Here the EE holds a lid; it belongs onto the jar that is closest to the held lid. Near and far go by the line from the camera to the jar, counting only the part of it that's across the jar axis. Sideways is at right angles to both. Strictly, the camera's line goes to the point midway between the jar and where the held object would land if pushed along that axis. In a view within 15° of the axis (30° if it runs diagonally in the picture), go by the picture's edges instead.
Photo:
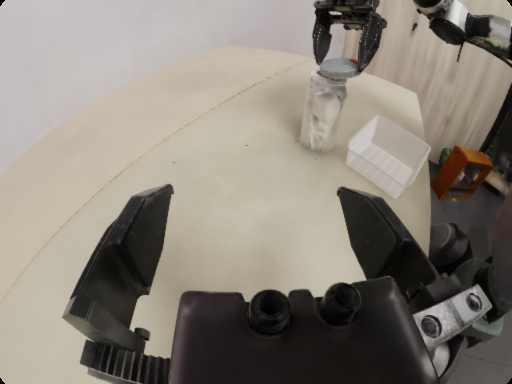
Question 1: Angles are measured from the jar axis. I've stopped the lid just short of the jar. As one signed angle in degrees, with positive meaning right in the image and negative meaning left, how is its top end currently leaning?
-15.5°
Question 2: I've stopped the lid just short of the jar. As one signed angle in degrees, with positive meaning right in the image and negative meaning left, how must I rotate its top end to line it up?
15.5°
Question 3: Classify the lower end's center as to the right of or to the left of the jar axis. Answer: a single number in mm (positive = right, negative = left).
13.2
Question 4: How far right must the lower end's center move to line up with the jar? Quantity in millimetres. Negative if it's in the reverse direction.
-13.2
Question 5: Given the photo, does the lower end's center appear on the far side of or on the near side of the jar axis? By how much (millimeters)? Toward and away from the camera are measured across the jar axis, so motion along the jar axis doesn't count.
Unclear from this view: probably between 23.0 mm to the near side and 3.0 mm to the near side. A closer look or another angle would help.
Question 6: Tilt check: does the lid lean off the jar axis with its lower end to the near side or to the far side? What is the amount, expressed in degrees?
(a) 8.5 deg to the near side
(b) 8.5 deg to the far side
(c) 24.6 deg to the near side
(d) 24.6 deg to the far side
b
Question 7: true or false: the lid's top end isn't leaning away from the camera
true
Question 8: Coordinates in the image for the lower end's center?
(341, 70)
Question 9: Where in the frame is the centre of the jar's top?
(329, 74)
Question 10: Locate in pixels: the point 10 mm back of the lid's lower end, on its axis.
(340, 63)
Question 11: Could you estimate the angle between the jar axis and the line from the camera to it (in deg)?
74.4
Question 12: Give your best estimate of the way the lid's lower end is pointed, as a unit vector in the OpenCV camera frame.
[0.29, 0.60, 0.74]
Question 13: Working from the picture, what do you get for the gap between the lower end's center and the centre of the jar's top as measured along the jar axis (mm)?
10.5
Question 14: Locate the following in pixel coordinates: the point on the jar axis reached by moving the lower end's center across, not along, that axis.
(330, 66)
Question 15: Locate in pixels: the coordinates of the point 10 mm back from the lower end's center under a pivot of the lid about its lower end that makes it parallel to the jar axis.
(342, 63)
